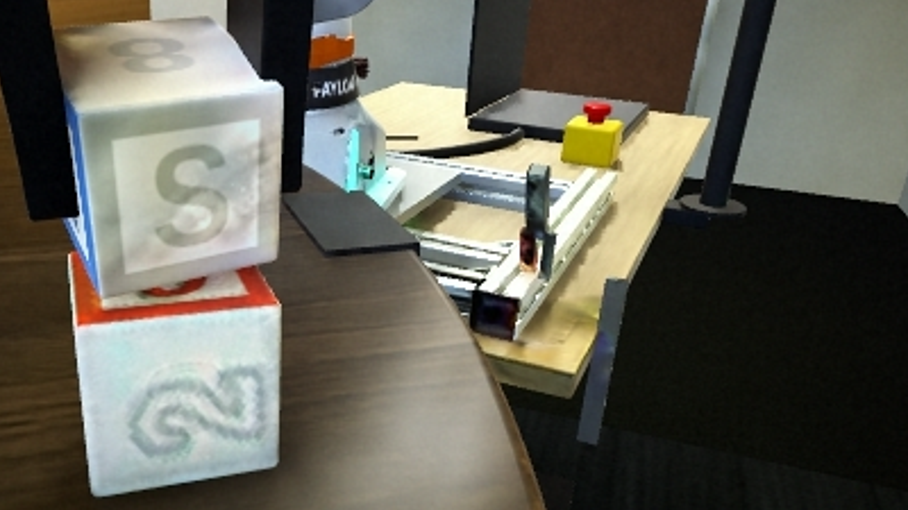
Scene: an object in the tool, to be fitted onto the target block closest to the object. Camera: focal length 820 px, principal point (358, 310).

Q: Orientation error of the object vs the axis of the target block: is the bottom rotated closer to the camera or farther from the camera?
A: Farther

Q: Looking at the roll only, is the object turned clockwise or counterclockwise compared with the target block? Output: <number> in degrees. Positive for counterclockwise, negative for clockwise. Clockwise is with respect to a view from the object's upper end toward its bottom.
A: 10.3

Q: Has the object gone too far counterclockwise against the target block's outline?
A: Yes

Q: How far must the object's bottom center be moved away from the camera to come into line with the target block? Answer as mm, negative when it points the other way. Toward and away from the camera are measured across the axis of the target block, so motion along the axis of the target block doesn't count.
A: -7.6

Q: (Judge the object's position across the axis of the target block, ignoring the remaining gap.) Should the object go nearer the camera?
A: Yes

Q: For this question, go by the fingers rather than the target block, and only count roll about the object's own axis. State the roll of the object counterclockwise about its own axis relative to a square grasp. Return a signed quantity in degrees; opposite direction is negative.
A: 8.1

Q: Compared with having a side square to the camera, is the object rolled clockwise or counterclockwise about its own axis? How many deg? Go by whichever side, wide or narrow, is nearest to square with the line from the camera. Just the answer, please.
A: 16.4° counterclockwise
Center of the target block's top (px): (168, 274)
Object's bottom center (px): (164, 232)
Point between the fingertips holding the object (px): (159, 178)
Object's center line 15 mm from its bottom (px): (159, 150)
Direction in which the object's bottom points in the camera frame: [-0.10, 0.77, 0.63]
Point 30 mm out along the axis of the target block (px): (155, 81)
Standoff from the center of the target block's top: 4.4 mm
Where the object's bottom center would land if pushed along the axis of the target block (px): (165, 257)
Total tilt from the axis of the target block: 14.1°
